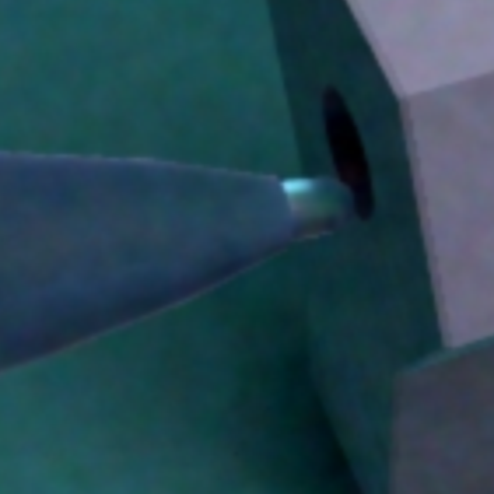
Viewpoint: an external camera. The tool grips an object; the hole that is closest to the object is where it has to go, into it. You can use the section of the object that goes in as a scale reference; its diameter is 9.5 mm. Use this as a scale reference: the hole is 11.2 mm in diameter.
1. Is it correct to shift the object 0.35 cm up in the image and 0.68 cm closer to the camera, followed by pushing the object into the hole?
No. That move goes the wrong way. Swing the object's tail end 5° down in the image and 8° farther from the camera, pivoting on its leading end. Move the object 0.35 cm up in the image and 0.68 cm farther from the camera. Then guide it straight in.

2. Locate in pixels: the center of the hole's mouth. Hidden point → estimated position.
(347, 153)

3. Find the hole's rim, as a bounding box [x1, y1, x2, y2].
[322, 85, 373, 222]

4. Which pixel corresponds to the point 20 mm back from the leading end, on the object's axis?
(85, 251)

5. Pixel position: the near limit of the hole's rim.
(364, 148)

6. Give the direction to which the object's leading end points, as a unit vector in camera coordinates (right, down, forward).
[0.85, -0.15, 0.50]

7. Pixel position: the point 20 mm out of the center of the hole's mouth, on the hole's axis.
(95, 227)

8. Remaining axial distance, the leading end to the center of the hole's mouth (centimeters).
0.26 cm

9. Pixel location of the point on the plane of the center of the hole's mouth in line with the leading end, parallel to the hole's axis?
(380, 191)

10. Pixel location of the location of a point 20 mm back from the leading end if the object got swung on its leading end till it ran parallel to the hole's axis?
(84, 279)
